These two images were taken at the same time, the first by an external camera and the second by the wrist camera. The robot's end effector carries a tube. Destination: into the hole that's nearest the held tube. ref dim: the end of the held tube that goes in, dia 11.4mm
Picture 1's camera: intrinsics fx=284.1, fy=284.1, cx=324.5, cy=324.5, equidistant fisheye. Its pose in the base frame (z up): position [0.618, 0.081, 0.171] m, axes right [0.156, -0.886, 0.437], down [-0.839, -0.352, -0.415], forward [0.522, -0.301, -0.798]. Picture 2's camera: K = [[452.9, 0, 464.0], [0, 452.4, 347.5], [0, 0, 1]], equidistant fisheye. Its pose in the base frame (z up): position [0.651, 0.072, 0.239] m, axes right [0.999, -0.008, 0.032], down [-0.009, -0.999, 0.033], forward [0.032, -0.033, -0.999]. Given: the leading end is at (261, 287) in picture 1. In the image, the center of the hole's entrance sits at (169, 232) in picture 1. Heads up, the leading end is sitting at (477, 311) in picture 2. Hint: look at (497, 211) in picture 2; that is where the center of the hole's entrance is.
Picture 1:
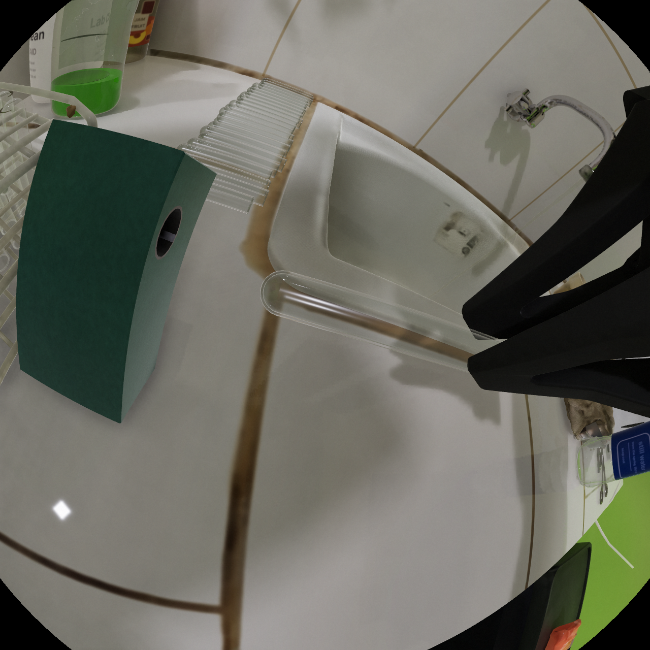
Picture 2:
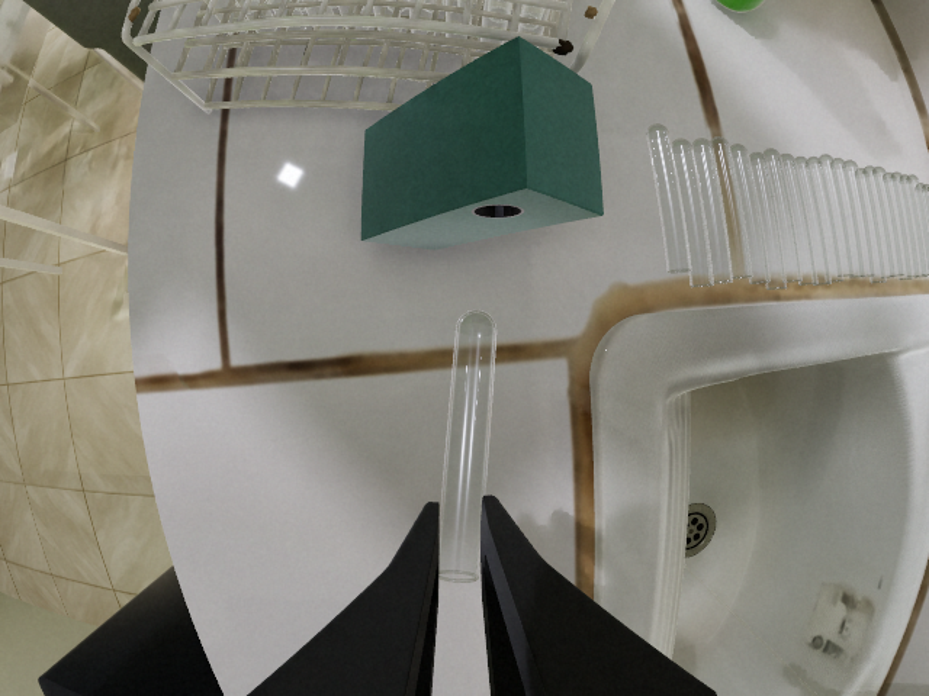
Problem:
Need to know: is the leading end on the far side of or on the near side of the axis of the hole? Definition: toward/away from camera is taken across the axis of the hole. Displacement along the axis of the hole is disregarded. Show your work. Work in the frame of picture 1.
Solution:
Picture 1: leading end at (261, 287), hole at (169, 232)
Picture 2: leading end at (477, 311), hole at (497, 211)
Let g be the gap along the axis, d the offset away from picture 1's camera, and s the offset downward in picture 1
s ≈ 4.2 mm
In picture 1 it looks 26.0 mm out along the axis: 0.95 g + 0.32 d - 0.01 s = 26.0
In picture 2 it looks -6.1 mm across the axis (right is positive): 0.51 d - 0.86 s = -6.1
Solving: g = 29.1 mm, d = -4.9 mm
Final answer: Near side
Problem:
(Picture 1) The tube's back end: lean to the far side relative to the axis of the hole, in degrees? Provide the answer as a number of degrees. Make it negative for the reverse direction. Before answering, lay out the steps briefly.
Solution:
Leading end at (261, 287)
50 mm back along its center line: (449, 344)
If it were straight, that would be at (417, 351)
The difference has a component of 32.8 px to the near side
At about 2.19 px/mm, that's 32.8 / 2.19 = 15.0 mm
Its back end leans asin(15.0 / 50) = 17° that way, so its leading end points to the far side
Final answer: -17
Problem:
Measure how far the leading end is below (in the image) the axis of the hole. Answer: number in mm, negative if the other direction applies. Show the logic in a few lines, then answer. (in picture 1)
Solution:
Leading end at (261, 287), hole at (169, 232)
Gap along the axis ≈ 29.1 mm
Pushed straight in, it lands at (157, 245)
Its miss has a component of 16.2 px toward the bottom of the picture
Scale that way ≈ 3.91 px/mm
Offset = 16.2 / 3.91 = 4.1 mm
Final answer: 4.1
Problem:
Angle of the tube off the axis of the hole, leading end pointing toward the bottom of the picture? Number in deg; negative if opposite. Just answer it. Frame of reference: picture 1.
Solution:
6
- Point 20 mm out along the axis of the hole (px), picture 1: (235, 258)
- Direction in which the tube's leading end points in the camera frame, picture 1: [-0.96, -0.29, 0.01]
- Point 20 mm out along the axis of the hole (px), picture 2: (498, 279)
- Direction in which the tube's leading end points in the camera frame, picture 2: [0.08, -0.96, 0.28]
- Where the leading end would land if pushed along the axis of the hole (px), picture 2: (476, 210)
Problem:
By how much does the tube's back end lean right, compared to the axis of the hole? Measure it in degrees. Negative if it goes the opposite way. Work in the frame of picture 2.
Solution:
-4
